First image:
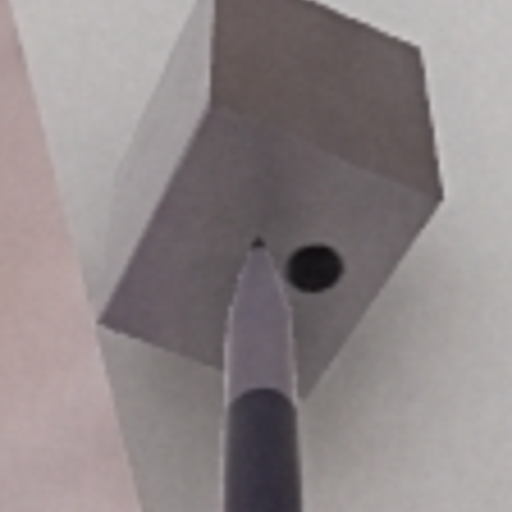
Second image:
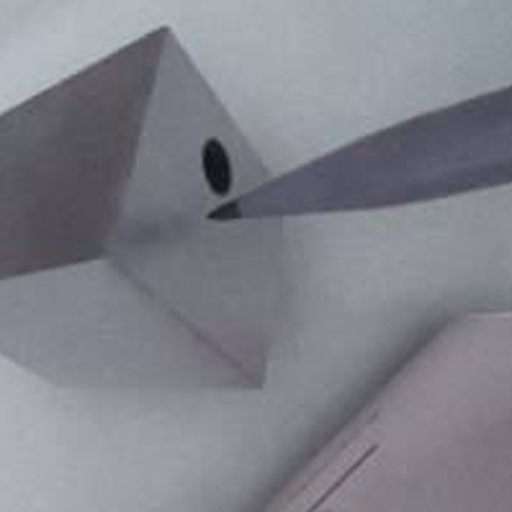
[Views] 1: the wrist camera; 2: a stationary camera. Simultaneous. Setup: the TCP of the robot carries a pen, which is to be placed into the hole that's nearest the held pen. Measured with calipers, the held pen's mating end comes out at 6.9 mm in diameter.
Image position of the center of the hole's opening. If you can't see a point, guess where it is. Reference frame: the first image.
(314, 268)
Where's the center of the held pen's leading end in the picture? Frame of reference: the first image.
(258, 239)
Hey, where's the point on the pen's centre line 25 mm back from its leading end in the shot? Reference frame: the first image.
(259, 339)
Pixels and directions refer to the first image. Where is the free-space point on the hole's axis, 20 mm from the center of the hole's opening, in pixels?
(318, 360)
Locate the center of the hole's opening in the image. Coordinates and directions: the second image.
(217, 167)
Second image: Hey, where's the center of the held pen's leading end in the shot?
(208, 216)
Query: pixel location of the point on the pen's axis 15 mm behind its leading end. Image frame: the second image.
(331, 184)
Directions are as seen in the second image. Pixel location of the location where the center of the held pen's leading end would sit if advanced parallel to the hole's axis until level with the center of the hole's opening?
(200, 218)
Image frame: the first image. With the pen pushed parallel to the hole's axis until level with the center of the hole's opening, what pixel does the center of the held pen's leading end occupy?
(258, 234)
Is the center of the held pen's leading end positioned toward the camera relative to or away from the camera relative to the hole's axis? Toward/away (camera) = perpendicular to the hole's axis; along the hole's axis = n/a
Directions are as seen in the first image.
toward
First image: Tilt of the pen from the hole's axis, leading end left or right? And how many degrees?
0°
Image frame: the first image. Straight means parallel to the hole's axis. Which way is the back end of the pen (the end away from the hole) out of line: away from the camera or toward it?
Toward it
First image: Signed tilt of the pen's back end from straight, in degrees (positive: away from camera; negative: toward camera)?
-5°
